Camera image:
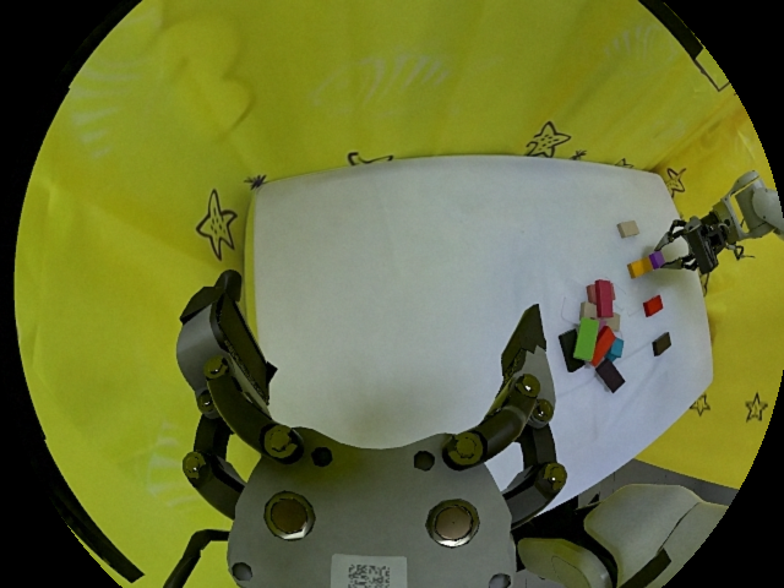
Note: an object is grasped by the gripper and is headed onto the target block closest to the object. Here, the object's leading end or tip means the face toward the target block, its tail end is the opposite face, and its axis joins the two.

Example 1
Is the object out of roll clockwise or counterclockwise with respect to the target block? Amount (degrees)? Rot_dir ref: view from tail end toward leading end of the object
Counterclockwise, 4°
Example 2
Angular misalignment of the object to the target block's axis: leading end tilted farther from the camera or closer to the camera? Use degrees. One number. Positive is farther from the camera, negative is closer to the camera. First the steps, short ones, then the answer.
If it were straight, the object would be seen about 59° from end-on
It's seen about 71° from end-on
Its tail end leans 71 - 59 = 12° farther from the camera, so its leading end points closer to the camera
Final answer: -12
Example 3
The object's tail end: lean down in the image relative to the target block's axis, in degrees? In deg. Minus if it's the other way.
-2
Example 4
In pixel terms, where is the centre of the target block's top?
[644, 265]
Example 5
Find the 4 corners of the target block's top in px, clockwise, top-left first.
[630, 262], [651, 254], [656, 268], [635, 278]
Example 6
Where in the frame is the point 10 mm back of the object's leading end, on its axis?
[658, 258]
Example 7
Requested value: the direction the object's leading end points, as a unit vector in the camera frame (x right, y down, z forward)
[-0.23, 0.28, 0.93]
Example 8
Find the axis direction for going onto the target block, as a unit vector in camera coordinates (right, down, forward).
[-0.03, 0.20, 0.98]
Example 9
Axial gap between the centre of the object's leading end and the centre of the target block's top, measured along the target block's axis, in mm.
Hard to tell from this far: probably 0 to 62 mm. A closer look would help.
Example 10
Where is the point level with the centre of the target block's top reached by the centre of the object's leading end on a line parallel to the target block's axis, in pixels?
[648, 263]
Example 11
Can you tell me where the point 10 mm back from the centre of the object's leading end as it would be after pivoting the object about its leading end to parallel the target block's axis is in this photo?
[658, 258]
